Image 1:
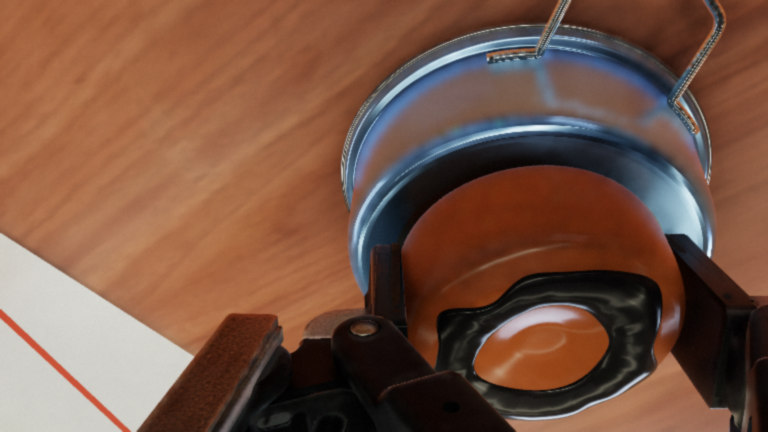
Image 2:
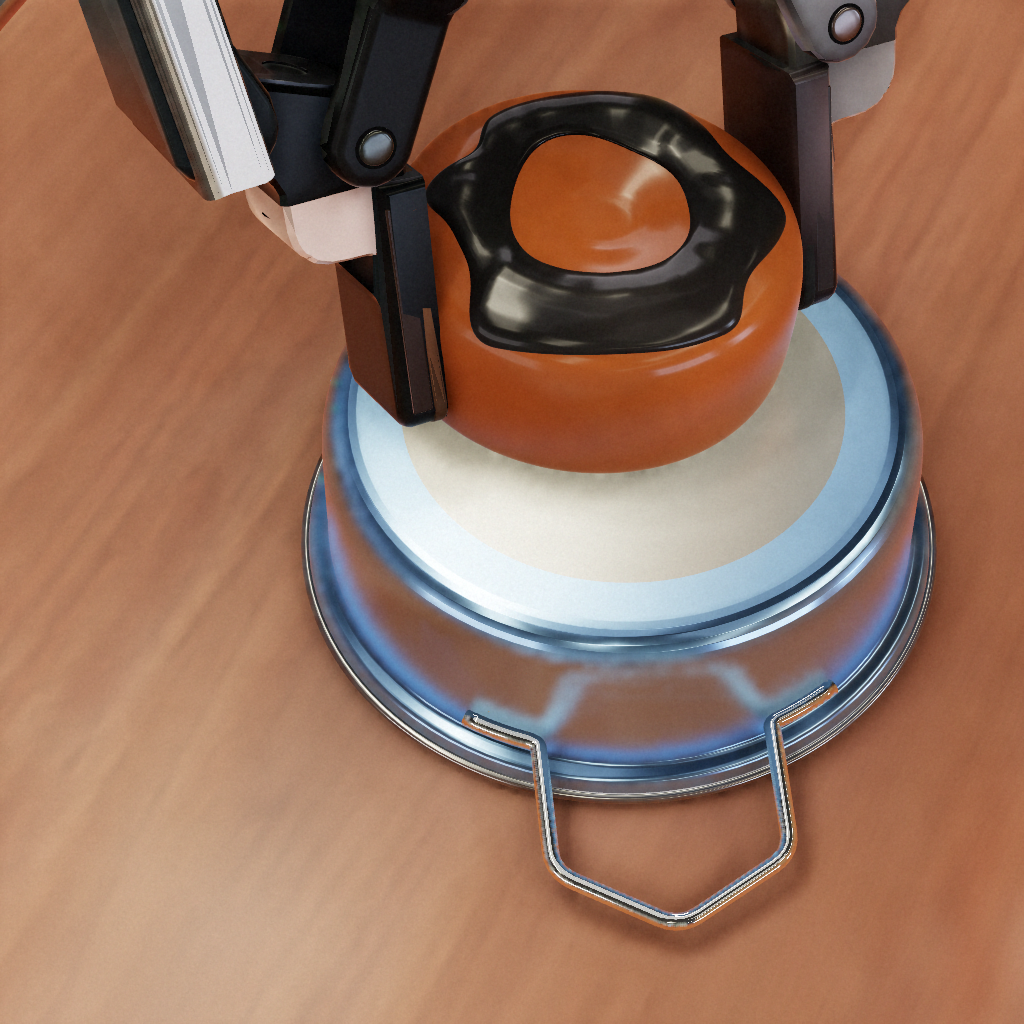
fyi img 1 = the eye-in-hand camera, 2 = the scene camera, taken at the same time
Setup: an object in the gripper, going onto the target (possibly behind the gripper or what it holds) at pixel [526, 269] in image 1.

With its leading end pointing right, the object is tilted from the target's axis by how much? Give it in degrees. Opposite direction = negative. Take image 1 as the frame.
-6
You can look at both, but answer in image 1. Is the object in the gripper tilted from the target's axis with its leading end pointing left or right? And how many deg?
6° left
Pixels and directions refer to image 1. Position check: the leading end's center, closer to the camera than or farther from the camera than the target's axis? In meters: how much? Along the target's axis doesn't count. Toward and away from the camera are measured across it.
0.010 m closer
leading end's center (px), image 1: (525, 261)
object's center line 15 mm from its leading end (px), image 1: (536, 311)
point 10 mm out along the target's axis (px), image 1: (528, 301)
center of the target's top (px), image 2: (622, 402)
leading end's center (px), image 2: (583, 332)
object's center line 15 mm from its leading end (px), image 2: (593, 258)
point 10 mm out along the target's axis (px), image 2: (624, 358)
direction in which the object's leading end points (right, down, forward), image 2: [-0.07, 0.65, 0.76]
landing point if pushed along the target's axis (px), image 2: (583, 360)
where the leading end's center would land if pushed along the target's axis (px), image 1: (523, 241)
